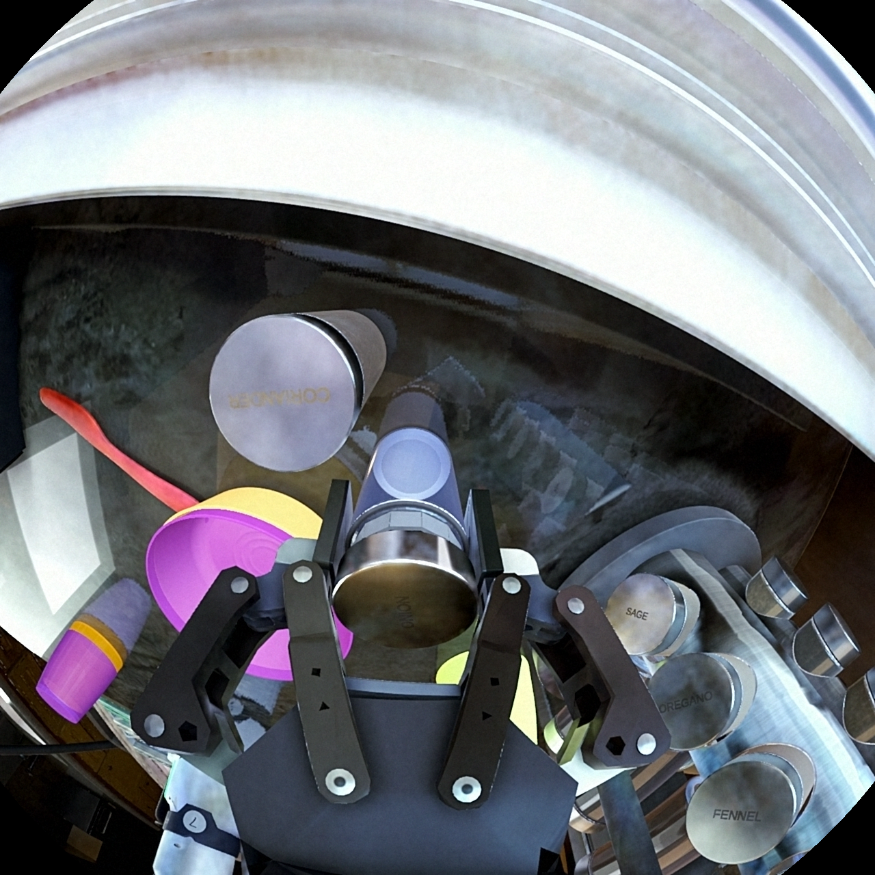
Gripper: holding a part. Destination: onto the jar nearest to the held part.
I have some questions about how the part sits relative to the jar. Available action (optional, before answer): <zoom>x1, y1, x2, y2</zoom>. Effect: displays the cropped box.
<zoom>300, 490, 500, 690</zoom>
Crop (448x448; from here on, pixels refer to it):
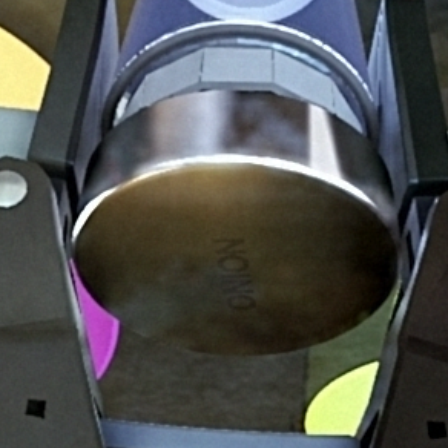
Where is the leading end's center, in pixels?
(238, 204)
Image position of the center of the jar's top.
(237, 186)
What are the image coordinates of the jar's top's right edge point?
(367, 190)
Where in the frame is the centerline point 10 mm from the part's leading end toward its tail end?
(236, 259)
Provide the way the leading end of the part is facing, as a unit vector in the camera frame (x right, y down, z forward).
[-0.03, -0.45, 0.89]
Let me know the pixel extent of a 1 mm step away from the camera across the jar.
5.2
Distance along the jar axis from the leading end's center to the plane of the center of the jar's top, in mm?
4 mm
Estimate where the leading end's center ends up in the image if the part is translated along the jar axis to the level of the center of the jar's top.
(238, 186)
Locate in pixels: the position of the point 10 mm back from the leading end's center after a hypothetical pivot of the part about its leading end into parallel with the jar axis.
(236, 252)
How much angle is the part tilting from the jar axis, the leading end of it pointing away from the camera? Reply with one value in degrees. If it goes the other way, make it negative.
-7
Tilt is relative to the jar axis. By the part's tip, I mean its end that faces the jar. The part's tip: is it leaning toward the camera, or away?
toward
